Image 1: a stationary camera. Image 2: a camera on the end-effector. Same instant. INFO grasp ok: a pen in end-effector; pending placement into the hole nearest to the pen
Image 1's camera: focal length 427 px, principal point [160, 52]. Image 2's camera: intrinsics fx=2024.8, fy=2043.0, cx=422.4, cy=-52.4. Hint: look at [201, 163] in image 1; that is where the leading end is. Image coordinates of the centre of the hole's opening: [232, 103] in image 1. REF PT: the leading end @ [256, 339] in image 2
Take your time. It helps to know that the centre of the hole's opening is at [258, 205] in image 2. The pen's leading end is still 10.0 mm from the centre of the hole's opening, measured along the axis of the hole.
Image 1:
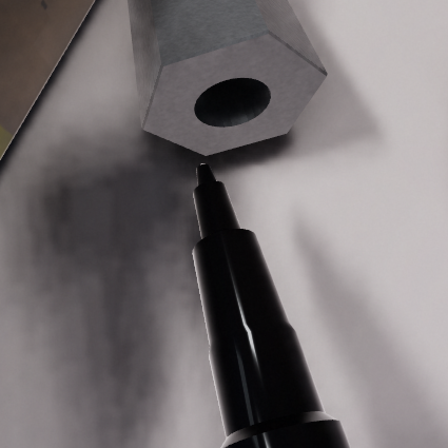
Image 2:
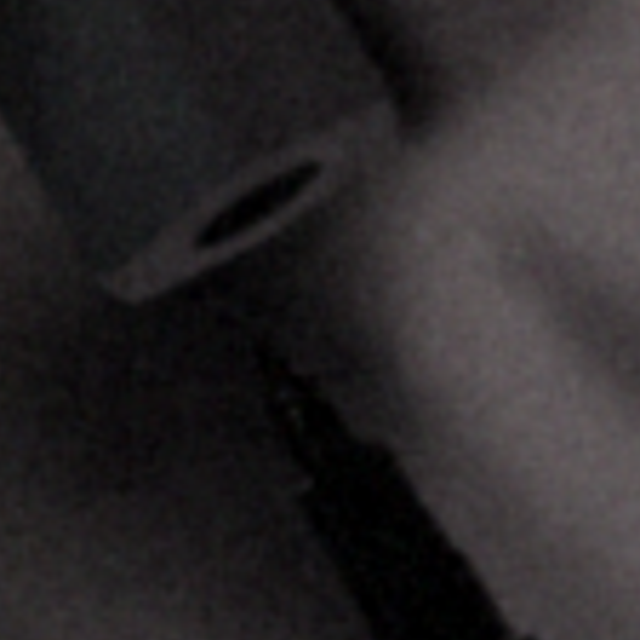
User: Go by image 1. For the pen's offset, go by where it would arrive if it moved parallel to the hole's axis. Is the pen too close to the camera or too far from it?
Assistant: Too far
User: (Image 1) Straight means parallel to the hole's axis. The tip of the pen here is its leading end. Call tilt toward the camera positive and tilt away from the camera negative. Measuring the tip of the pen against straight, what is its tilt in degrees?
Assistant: -4°
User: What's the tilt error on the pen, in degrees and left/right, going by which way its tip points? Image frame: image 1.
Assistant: 3° left
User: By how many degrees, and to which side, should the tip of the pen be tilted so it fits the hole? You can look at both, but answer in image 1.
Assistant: 3° to the right
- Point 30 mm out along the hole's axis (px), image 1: [284, 271]
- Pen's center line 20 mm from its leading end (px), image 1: [234, 280]
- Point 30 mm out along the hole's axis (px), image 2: [427, 477]
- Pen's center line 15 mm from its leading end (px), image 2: [340, 472]
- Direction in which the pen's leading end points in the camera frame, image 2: [-0.55, -0.76, 0.34]
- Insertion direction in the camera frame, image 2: [-0.54, -0.80, 0.26]
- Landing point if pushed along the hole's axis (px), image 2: [203, 251]
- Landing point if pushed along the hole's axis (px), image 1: [191, 117]
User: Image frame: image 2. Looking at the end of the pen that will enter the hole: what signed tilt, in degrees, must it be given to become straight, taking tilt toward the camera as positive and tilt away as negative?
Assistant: 5°
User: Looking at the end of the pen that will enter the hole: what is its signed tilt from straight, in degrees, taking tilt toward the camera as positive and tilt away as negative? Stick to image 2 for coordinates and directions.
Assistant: -5°
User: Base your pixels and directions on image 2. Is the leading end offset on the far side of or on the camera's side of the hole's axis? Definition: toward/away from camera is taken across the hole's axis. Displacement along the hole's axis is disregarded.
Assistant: Far side
